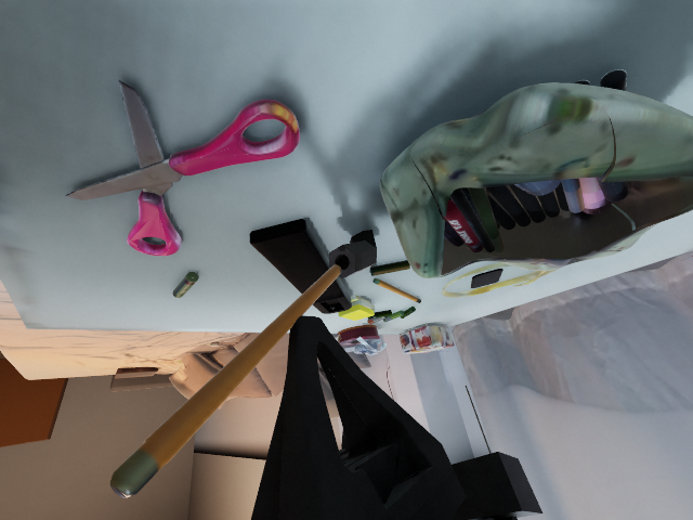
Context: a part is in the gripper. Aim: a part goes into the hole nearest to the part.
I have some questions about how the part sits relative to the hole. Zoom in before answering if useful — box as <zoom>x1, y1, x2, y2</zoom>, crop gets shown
<zoom>280, 210, 390, 320</zoom>
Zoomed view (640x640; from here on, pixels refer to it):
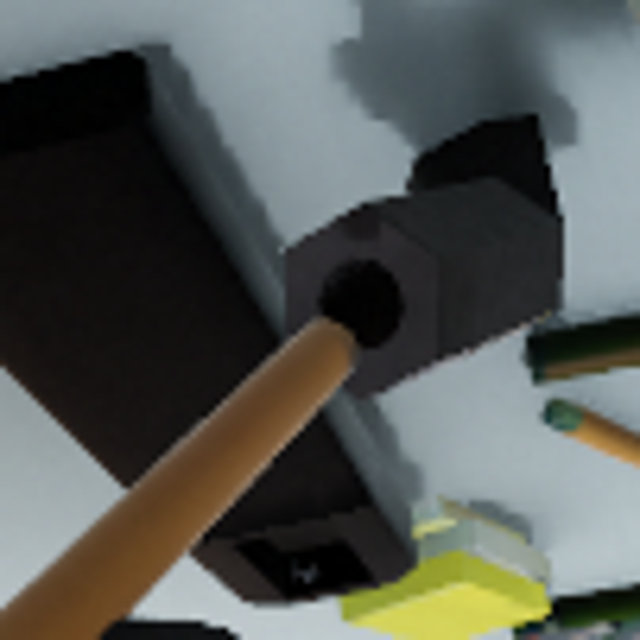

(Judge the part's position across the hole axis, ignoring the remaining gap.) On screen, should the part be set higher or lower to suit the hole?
higher

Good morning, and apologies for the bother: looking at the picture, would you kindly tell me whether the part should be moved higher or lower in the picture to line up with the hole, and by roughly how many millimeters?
Higher, by 3.7 mm

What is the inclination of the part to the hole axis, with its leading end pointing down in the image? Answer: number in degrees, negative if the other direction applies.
-12

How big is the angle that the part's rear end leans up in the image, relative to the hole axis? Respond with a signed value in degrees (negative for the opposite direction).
-12

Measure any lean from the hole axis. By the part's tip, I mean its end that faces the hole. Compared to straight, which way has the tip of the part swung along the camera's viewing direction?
Away from the camera

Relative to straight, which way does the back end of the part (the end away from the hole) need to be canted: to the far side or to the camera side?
Far side

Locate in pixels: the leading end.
(330, 346)

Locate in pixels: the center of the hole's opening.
(360, 303)

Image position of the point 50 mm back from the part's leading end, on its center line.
(137, 541)

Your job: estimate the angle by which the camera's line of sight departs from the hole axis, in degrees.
29 degrees

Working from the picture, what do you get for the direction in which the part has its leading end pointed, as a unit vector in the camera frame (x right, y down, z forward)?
[0.30, -0.30, 0.91]

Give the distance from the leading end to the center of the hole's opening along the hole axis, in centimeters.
1.06 cm

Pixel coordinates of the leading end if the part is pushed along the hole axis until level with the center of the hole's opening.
(372, 331)

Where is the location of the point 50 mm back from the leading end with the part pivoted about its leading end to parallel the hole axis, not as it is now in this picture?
(53, 444)
